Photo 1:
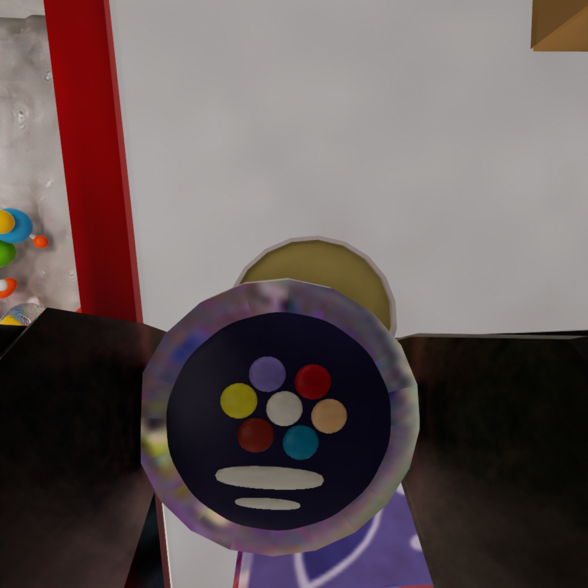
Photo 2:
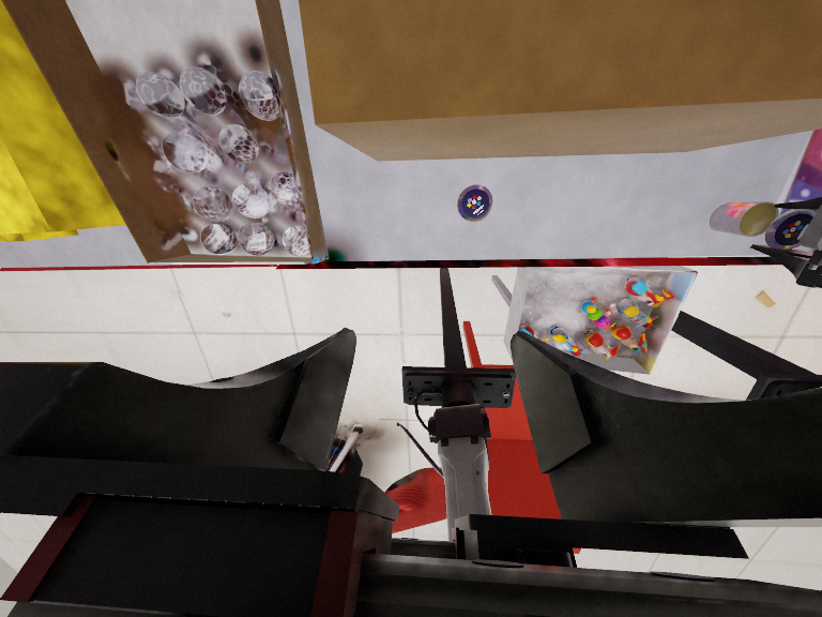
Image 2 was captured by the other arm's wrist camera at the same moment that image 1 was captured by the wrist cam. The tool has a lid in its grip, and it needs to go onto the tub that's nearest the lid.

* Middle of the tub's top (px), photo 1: [312, 323]
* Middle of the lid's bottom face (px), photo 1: [279, 410]
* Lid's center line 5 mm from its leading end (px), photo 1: [280, 422]
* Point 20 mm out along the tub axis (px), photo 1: [322, 343]
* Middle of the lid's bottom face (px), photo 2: [789, 229]
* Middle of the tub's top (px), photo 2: [758, 219]
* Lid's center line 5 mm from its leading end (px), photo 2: [794, 230]
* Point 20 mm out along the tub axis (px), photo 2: [776, 221]
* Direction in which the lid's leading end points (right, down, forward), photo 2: [0.12, -0.39, 0.91]
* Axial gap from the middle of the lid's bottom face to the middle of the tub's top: 28 mm
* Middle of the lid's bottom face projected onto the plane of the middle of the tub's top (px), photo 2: [763, 227]
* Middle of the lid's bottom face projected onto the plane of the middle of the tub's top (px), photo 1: [277, 362]

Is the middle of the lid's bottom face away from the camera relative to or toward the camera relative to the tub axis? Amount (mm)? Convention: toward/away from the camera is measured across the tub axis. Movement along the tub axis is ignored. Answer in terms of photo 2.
Away, 11 mm

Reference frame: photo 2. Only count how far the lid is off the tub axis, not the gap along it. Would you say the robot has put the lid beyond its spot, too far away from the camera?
Yes

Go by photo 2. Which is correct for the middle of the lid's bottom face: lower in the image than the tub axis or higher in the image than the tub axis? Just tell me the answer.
Lower

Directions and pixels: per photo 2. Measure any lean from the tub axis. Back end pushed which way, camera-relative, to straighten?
Away from the camera.

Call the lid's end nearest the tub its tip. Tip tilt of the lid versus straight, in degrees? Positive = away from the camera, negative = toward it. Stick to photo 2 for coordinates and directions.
+2°

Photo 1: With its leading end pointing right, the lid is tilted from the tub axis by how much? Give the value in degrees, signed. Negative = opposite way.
-1
